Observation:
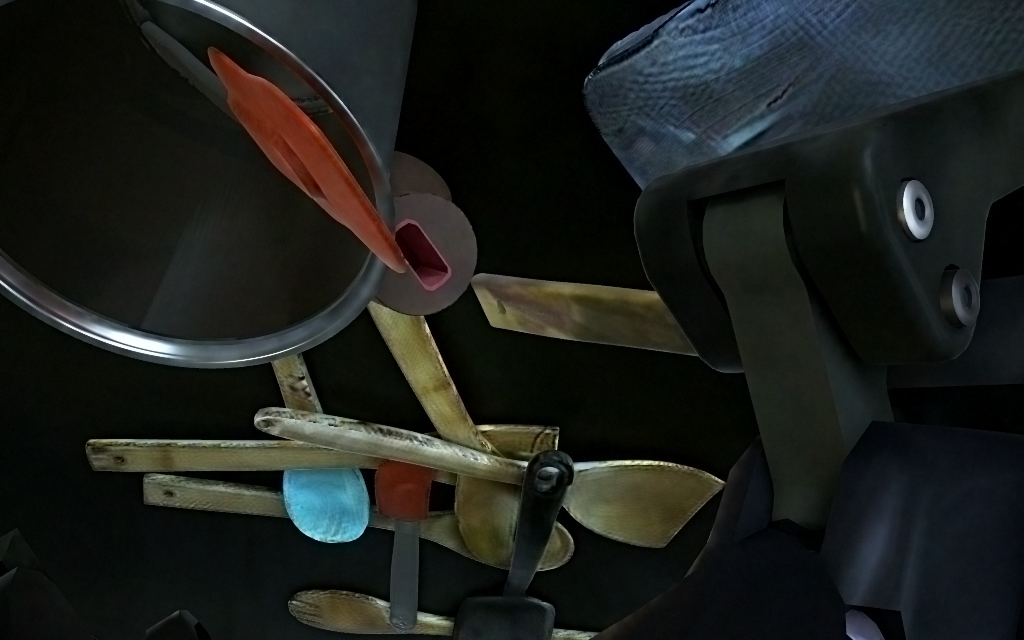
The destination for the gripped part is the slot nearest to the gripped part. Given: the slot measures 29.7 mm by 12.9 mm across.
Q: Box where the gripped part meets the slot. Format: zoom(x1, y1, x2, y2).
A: zoom(350, 170, 610, 430)
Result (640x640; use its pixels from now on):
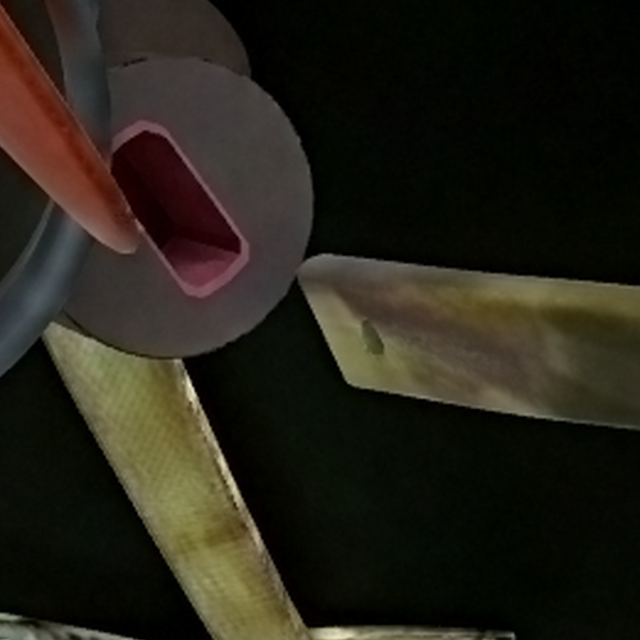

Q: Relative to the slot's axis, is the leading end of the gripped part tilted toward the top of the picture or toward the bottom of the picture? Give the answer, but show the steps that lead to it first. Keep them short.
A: Leading end at (333, 319)
50 mm back along its center line: (466, 335)
If it were straight, that would be at (463, 361)
The difference has a component of 26.1 px toward the top of the picture
At about 6.56 px/mm, that's 26.1 / 6.56 = 4.0 mm
Its back end leans asin(4.0 / 50) = 5° that way, so its leading end points toward the bottom of the picture
So: down

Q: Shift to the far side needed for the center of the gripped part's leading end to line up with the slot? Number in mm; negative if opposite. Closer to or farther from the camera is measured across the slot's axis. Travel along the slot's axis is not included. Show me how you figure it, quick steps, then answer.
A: Leading end at (333, 319), slot at (174, 208)
Gap along the axis ≈ 22.4 mm
Pushed straight in, it lands at (283, 304)
Its miss has a component of 131.6 px to the far side
Scale that way ≈ 5.23 px/mm
Offset = 131.6 / 5.23 = 25.2 mm
So: -25.2

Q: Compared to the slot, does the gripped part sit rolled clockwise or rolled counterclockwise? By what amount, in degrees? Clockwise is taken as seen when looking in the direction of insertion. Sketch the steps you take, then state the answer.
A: Across its leading end, its midline runs from (304, 258) to (361, 379)
Matched to the slot, that would run from (294, 266) to (371, 372)
So it's rolled about 11° clockwise
So: clockwise, 11 degrees
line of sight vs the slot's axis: 20 degrees
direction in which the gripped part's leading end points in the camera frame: [-0.43, -0.07, 0.90]
